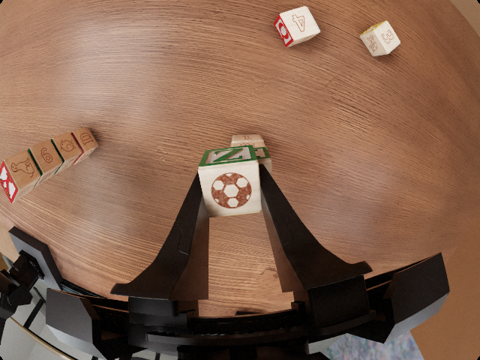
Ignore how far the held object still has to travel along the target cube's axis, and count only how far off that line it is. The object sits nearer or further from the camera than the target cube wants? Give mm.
Nearer, 9.3 mm.
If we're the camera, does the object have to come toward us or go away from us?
away from us
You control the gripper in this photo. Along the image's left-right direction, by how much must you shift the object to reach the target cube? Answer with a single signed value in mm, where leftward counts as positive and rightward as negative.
-11.3 mm
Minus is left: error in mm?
-11.3 mm
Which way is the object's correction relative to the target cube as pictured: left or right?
Right
